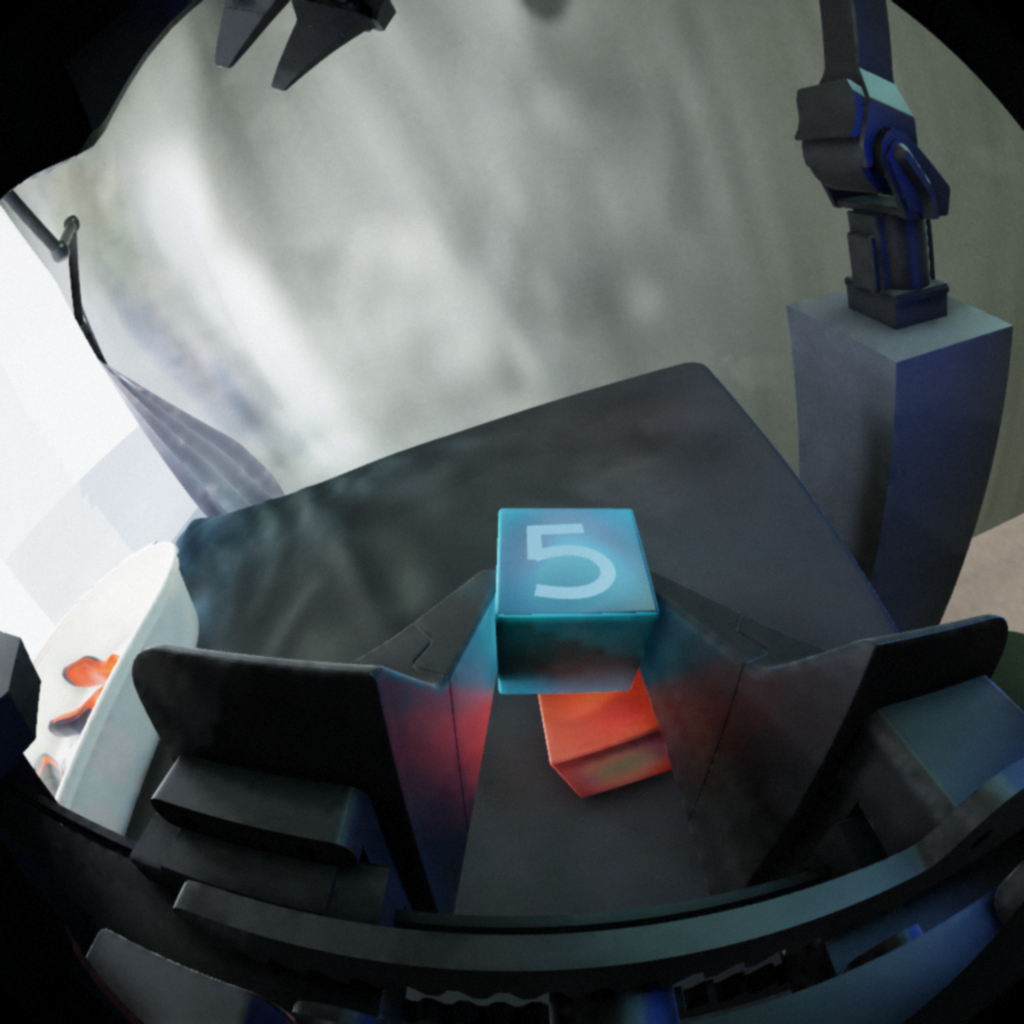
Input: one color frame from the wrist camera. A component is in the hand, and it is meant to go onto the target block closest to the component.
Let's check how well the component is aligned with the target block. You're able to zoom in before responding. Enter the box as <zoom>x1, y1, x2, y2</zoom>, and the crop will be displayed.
<zoom>410, 490, 790, 870</zoom>
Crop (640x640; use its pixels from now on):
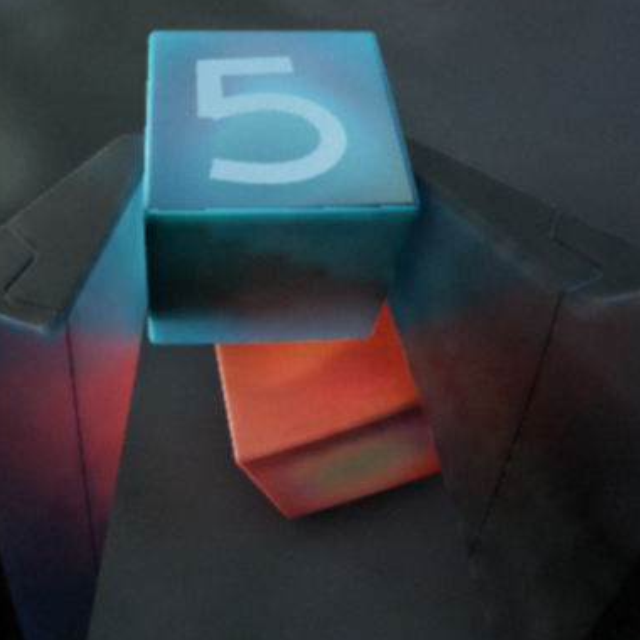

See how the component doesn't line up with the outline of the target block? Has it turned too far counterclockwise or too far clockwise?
clockwise

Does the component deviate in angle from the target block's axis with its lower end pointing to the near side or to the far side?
Far side

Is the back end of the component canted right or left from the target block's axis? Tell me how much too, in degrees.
19.0° right

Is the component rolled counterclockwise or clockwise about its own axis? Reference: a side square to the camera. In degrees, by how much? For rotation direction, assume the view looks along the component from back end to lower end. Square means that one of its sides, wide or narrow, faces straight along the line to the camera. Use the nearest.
9.8° counterclockwise

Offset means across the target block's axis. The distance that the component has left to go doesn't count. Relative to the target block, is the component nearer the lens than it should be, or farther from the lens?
Farther

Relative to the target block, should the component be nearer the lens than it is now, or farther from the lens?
Nearer
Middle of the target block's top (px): [312, 348]
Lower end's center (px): [255, 254]
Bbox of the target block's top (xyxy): [206, 242, 436, 463]
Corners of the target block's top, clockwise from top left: [206, 302], [379, 242], [436, 398], [233, 463]
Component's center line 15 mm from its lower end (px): [264, 189]
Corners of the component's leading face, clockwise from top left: [153, 175], [343, 174], [371, 340], [149, 345]
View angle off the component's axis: 34.7°
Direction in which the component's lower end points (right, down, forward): [0.00, 0.76, 0.65]

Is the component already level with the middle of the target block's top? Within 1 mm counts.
No
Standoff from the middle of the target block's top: 0.0163 m
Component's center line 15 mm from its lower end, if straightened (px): [222, 189]
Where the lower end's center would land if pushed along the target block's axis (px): [285, 311]
